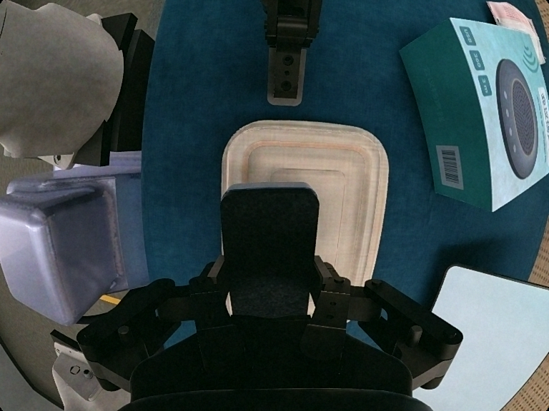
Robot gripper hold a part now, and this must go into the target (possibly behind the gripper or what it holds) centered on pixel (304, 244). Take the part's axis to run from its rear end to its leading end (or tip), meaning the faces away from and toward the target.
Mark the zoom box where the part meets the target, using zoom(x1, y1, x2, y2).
zoom(110, 50, 450, 390)
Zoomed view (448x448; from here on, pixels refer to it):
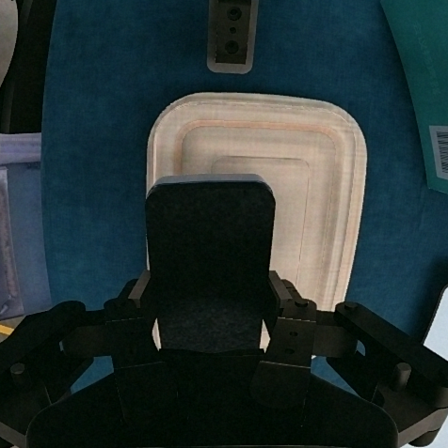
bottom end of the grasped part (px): (209, 276)
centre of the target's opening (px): (255, 255)
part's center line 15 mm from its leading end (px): (209, 293)
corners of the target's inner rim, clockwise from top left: (175, 117), (346, 128), (311, 351), (175, 354)
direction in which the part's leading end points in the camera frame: [-0.03, -0.36, 0.93]
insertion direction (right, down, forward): [-0.03, -0.23, 0.97]
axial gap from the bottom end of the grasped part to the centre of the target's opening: 14 mm
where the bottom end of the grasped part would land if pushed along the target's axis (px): (209, 265)

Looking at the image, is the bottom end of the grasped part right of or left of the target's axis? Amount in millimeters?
28 mm left

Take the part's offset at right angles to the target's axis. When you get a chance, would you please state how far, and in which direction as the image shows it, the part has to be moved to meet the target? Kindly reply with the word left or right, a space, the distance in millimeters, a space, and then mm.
right 28 mm

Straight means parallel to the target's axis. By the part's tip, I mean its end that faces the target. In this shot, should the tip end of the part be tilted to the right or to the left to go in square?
It should be tilted to the left.

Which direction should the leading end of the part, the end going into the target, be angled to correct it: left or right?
left

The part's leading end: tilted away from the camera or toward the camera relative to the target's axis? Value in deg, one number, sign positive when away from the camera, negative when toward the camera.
-7.4

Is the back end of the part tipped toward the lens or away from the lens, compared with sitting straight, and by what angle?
Away from the lens, 7.4°

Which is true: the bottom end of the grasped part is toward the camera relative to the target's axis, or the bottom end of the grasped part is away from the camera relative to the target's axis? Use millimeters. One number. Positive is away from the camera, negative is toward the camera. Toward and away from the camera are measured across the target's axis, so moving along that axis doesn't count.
1

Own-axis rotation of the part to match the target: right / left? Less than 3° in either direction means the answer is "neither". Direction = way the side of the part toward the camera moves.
neither

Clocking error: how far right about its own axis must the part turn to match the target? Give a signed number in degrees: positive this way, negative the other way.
1.9

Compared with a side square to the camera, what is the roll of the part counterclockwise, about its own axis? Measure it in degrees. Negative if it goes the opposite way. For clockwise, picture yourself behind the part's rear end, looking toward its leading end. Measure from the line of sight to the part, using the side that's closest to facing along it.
-0.4
